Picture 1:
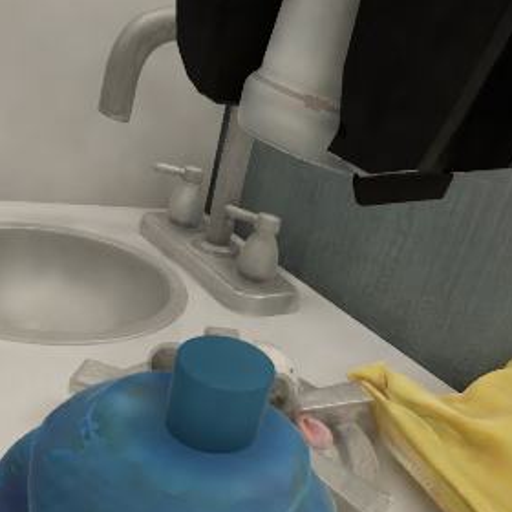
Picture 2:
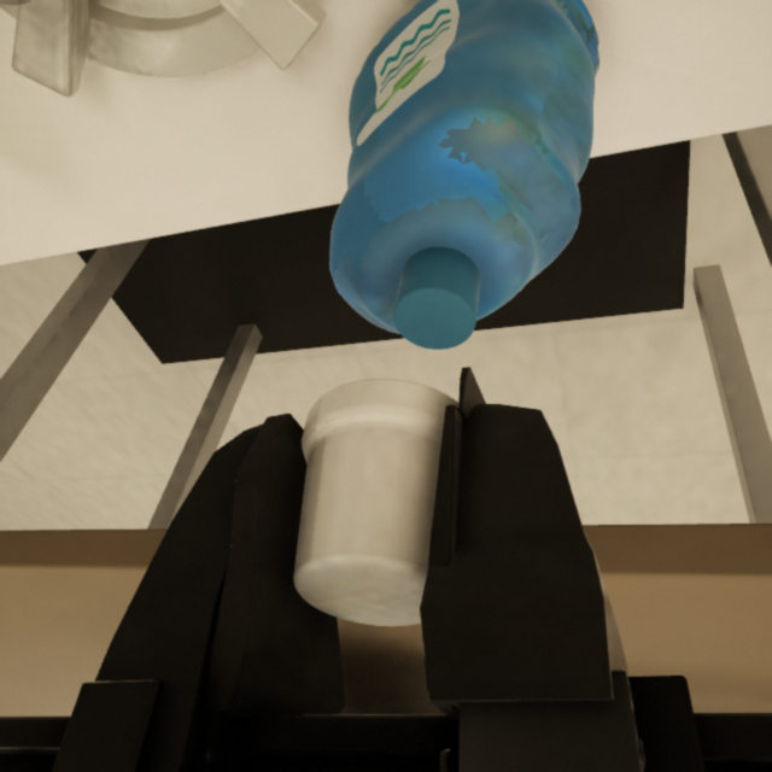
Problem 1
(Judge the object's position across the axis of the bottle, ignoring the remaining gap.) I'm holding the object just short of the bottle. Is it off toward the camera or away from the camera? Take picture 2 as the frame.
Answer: It's off toward the camera.
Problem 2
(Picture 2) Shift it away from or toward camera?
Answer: Away
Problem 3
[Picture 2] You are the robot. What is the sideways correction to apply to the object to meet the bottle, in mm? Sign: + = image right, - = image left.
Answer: +3 mm
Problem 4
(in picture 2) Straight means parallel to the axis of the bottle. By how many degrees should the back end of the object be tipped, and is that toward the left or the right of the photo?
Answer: 3°, toward the left.
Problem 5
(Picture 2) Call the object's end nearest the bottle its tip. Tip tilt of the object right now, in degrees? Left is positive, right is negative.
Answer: +3°
